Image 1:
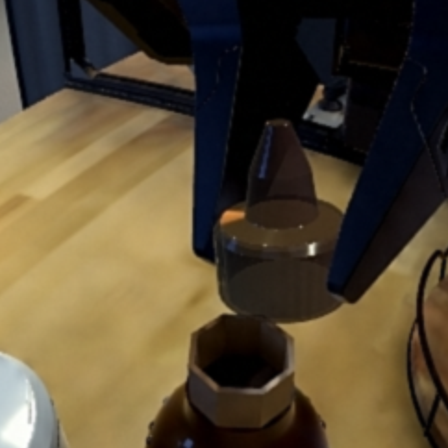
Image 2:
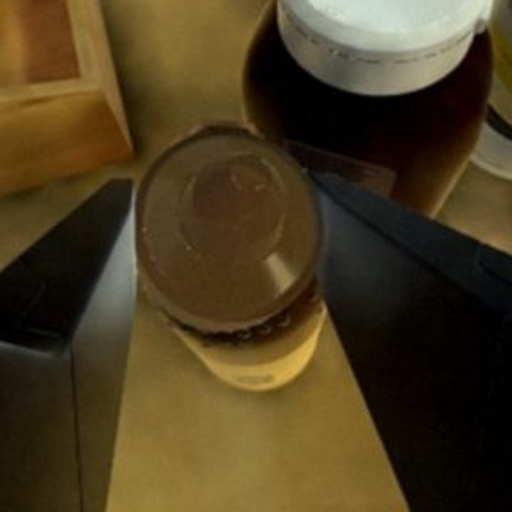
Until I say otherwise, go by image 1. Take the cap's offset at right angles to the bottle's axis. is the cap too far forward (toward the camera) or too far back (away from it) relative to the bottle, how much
too far back, 14.3 mm
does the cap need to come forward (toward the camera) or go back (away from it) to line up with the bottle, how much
forward, 14.3 mm
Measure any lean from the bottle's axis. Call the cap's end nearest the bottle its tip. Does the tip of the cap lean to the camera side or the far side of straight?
It leans to the camera side, by 11°.
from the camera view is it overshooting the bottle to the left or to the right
to the right
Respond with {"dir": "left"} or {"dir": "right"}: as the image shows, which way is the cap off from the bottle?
{"dir": "right"}
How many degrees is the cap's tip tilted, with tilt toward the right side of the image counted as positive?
6°
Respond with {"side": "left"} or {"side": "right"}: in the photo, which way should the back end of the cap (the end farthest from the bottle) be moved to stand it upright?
{"side": "right"}
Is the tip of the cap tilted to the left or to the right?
The tip is tilted to the right.
